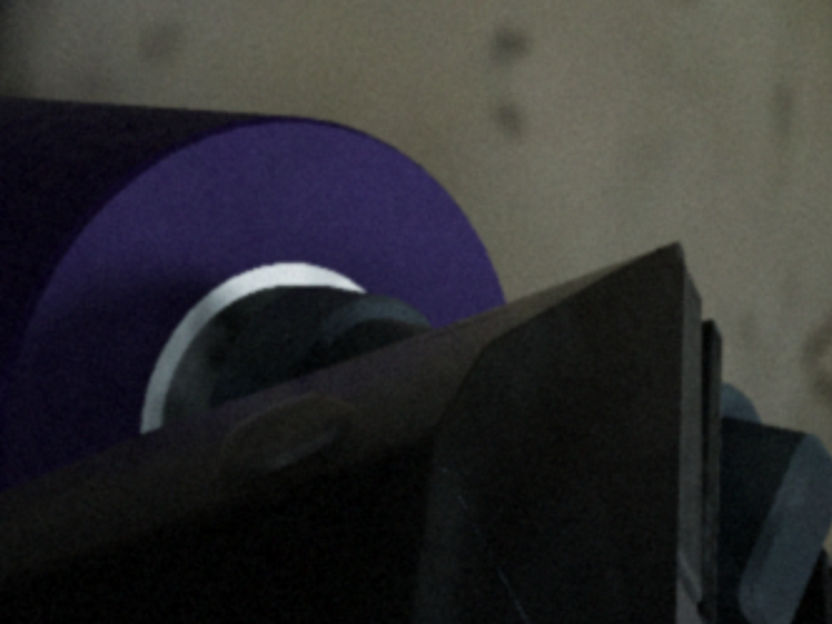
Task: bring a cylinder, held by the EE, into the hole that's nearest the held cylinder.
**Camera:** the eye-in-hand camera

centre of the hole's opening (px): (281, 421)
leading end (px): (298, 419)
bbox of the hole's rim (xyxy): [161, 285, 393, 558]
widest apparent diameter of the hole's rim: 279 px
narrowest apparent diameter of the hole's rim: 228 px
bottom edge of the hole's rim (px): (243, 557)
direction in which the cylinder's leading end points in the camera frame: [-0.79, -0.07, 0.61]
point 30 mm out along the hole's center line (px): (628, 515)
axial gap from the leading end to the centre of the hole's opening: 6 mm
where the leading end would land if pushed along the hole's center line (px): (235, 403)
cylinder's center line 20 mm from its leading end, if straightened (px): (529, 481)

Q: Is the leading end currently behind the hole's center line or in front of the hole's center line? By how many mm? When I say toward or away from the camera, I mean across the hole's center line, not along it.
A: 3 mm in front

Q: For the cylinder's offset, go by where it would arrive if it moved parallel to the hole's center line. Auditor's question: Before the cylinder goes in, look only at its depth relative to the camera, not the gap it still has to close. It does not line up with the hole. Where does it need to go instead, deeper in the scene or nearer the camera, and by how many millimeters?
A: Deeper in the scene, 3 mm

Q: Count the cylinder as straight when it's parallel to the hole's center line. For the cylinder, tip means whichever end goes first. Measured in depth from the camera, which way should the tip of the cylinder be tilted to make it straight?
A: Away from the camera
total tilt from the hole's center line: 15°
